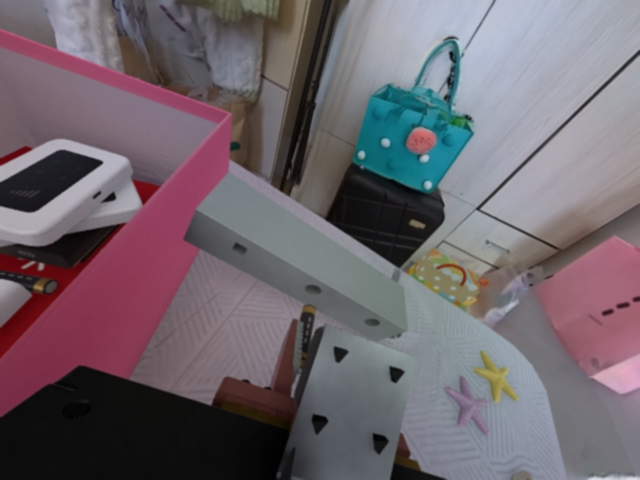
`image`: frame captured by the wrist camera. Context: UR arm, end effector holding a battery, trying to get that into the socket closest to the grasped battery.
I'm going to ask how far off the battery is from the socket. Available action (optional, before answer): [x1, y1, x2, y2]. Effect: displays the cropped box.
[250, 250, 350, 350]
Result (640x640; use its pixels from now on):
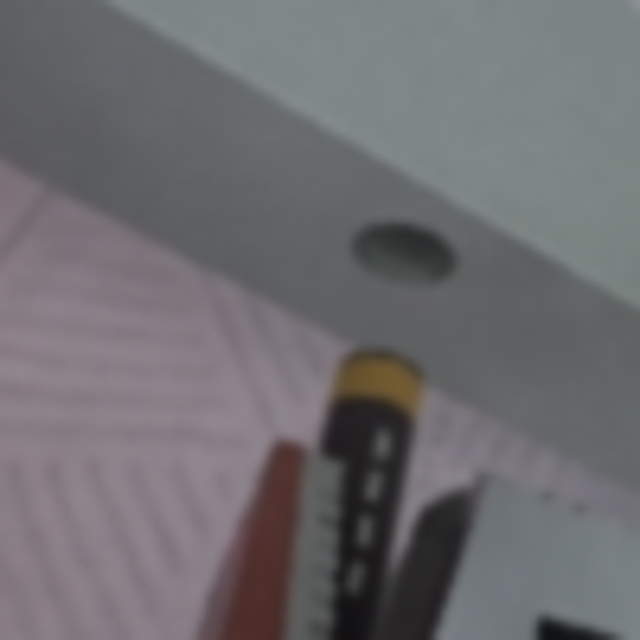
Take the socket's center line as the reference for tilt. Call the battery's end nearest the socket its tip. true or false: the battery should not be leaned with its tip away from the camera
true
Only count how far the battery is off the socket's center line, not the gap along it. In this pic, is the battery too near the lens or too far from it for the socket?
Too near
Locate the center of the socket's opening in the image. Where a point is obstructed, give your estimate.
x=404, y=254
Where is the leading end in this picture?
x=380, y=376
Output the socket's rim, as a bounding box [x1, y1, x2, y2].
[351, 223, 456, 285]
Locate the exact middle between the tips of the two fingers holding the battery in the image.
x=347, y=559
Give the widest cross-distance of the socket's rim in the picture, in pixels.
108 px
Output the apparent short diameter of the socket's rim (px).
60 px
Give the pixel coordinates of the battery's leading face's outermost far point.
x=375, y=402
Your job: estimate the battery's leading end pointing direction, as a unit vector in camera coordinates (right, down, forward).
[0.15, -0.61, 0.78]
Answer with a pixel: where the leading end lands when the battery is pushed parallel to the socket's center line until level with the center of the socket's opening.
x=412, y=233
